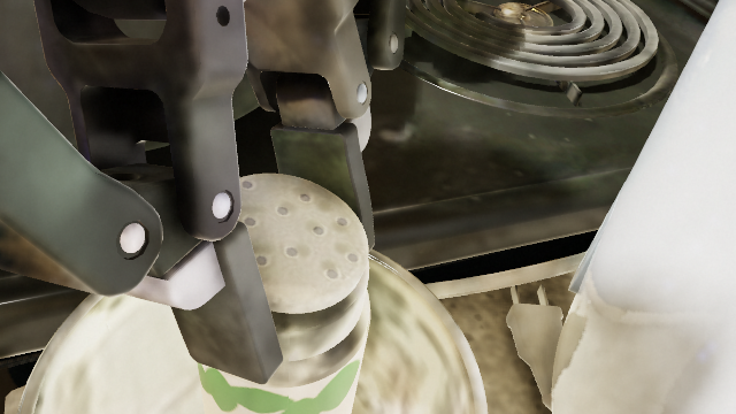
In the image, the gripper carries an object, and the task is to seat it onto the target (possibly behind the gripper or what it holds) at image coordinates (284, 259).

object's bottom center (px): x=283, y=244
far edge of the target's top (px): x=285, y=200
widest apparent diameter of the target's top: 173 px
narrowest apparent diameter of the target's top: 130 px
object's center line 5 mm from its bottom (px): x=288, y=230
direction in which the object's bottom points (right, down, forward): [-0.32, 0.68, 0.66]
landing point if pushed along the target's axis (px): x=283, y=258

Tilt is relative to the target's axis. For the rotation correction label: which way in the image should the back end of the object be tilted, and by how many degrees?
Left, 12°

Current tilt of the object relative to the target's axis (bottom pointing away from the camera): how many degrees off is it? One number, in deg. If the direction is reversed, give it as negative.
1

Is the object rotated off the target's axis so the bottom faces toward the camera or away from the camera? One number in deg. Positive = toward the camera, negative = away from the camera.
-1

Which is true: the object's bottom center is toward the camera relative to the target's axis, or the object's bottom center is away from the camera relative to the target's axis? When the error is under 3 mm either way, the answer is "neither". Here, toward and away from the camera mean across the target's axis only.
neither
